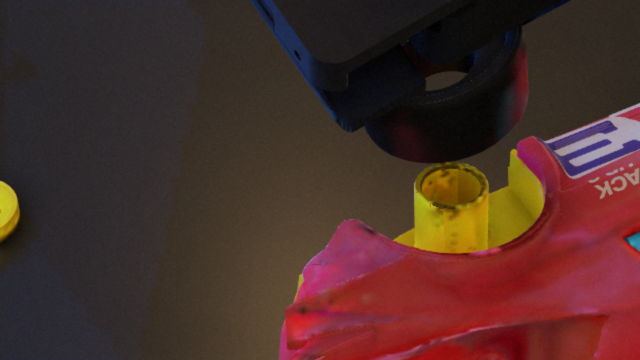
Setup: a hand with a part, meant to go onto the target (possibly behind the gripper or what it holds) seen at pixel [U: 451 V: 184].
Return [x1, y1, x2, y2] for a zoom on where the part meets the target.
[340, 0, 570, 230]
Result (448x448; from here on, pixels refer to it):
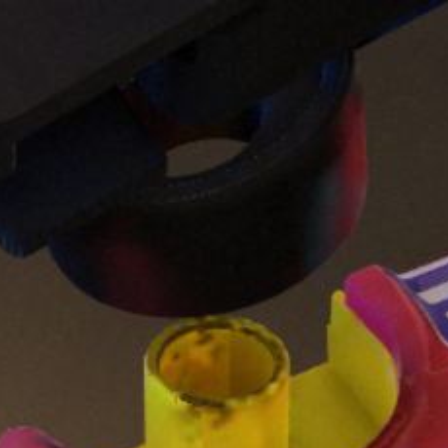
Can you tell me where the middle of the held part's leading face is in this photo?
[204, 197]
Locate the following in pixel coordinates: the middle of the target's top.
[216, 360]
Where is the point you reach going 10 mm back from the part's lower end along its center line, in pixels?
[190, 145]
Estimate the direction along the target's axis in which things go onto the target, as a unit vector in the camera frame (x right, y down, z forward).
[0.05, 0.76, 0.65]
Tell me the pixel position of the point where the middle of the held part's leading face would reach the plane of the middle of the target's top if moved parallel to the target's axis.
[204, 346]
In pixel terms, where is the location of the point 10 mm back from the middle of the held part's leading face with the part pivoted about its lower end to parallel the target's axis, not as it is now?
[204, 138]
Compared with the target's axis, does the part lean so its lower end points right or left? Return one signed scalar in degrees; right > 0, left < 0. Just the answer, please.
10
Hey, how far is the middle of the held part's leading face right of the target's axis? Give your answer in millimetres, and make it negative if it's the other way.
-2
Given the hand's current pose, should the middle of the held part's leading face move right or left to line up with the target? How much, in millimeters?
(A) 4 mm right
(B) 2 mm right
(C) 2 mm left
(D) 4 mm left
B
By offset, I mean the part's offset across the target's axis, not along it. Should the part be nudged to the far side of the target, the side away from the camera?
No
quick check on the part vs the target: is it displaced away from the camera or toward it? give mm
away from the camera, 3 mm
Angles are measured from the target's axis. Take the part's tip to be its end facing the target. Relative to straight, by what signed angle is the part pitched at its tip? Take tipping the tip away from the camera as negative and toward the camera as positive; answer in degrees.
-8°
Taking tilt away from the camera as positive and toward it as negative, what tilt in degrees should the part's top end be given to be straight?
+8°
